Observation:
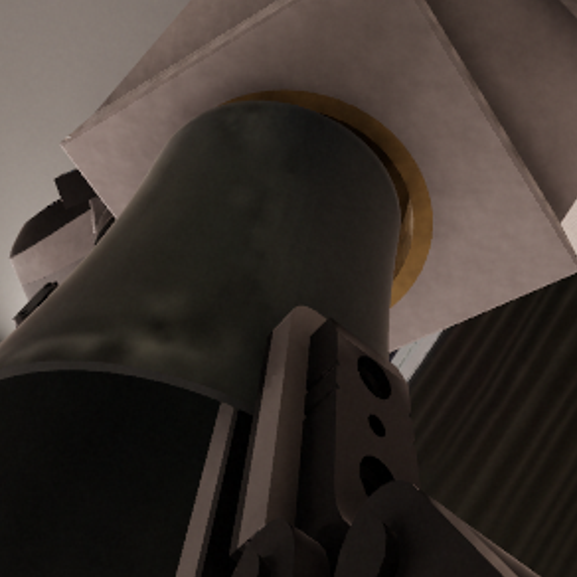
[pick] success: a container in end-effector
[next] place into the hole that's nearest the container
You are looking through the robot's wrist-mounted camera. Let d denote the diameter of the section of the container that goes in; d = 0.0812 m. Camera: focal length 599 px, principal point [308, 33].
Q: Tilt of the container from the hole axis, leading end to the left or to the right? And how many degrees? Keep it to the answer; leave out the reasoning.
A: 1° right
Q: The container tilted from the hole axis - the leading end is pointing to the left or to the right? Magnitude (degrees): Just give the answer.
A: 1° right
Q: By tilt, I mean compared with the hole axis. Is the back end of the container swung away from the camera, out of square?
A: Yes
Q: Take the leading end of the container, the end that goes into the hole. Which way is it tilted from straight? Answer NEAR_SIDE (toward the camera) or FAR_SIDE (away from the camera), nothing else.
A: NEAR_SIDE
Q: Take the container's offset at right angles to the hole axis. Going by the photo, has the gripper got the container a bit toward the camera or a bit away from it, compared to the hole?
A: A bit toward the camera, 8.2 mm.
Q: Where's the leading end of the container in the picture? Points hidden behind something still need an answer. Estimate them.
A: [274, 207]
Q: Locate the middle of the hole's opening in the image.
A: [291, 220]
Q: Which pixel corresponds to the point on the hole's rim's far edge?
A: [264, 315]
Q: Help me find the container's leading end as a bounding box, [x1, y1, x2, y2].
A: [156, 98, 398, 301]
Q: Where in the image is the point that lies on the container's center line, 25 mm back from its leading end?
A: [255, 263]
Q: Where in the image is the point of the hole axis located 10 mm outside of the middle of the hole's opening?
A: [287, 237]
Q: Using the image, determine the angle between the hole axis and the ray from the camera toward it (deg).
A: 34
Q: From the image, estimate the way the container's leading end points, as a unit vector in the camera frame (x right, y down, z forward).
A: [0.16, -0.38, 0.91]
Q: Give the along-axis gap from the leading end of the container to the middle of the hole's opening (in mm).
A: 8.1
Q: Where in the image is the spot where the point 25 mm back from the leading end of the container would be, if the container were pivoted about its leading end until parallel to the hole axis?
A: [259, 255]
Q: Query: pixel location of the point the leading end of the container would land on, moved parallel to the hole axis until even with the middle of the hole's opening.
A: [278, 194]
